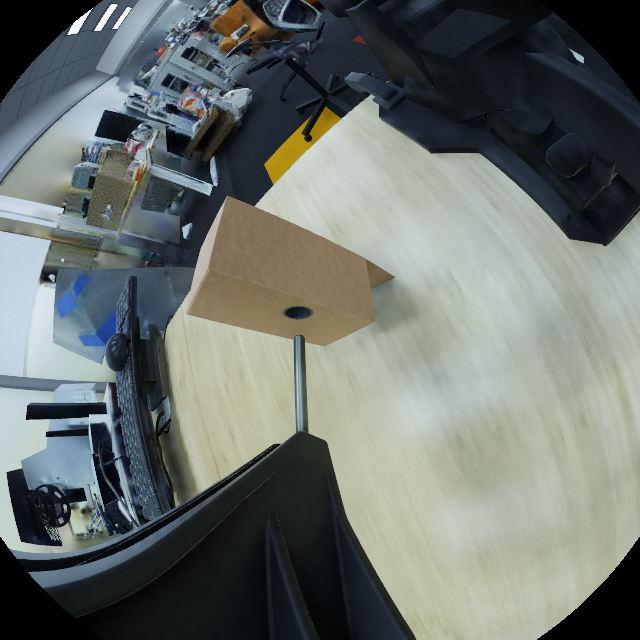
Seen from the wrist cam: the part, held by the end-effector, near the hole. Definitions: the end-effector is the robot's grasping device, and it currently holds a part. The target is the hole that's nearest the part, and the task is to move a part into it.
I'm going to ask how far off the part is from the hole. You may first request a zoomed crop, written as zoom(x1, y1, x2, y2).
zoom(210, 290, 360, 440)
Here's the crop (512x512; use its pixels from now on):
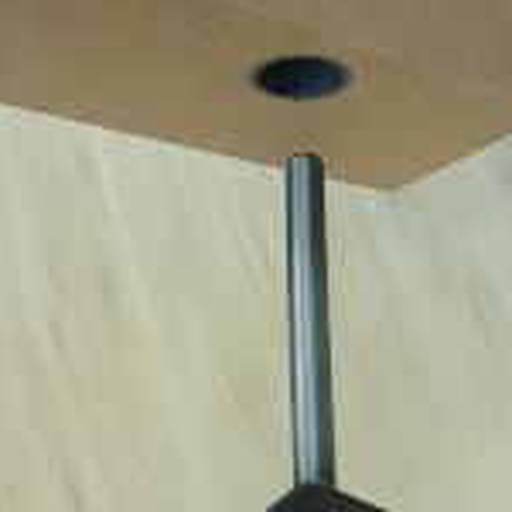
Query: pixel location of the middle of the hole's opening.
(300, 78)
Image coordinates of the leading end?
(304, 158)
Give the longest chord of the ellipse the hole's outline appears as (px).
86 px
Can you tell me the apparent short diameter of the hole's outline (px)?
39 px
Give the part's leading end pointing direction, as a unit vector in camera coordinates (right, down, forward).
[-0.05, -0.90, 0.44]
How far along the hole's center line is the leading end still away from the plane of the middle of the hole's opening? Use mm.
11.3 mm
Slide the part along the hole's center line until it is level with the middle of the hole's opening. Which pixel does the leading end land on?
(303, 65)
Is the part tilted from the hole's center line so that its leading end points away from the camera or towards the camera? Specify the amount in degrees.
away, 1 deg
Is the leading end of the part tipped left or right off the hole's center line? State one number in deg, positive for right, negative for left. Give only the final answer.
-1
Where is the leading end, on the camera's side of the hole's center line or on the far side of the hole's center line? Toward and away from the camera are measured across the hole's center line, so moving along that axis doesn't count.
camera's side
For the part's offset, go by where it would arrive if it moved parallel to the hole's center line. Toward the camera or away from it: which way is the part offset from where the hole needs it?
Toward
